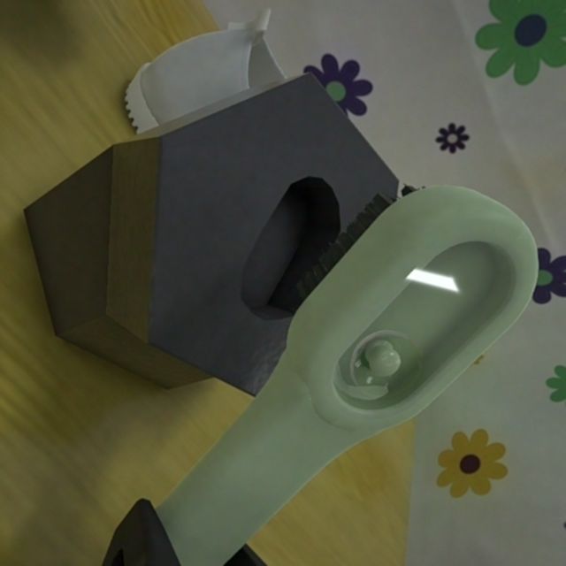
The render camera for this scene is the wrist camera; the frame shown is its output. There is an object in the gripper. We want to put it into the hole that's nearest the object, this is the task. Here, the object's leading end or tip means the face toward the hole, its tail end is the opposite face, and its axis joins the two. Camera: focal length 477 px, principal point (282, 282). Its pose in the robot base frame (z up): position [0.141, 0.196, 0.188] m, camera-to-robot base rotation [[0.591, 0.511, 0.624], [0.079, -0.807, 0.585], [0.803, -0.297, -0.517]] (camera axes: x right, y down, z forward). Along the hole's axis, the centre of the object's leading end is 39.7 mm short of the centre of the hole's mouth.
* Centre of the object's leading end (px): (367, 263)
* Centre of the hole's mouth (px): (294, 249)
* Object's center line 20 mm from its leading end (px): (390, 293)
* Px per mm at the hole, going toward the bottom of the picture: 2.7
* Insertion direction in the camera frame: [-0.60, -0.17, 0.78]
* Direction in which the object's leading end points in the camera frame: [-0.15, -0.44, 0.89]
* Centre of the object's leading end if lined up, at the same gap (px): (373, 264)
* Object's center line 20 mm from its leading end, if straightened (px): (421, 273)
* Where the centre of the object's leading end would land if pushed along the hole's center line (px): (288, 248)
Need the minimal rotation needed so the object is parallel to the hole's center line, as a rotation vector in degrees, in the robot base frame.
[-28, 11, 6]
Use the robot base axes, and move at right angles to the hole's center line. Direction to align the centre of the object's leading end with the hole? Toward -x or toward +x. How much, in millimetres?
3 mm +x
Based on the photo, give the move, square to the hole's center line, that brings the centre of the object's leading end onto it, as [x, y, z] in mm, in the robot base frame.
[2.7, 1.1, 0.8]
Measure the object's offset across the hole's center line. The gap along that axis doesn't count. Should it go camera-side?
No.
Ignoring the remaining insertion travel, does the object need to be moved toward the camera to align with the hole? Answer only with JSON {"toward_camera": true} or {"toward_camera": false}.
{"toward_camera": false}
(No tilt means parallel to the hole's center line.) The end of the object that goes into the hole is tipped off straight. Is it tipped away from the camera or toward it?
away
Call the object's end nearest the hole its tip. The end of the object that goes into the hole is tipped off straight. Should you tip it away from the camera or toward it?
toward
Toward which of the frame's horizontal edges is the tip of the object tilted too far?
Toward the top edge
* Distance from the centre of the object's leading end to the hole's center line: 3 mm
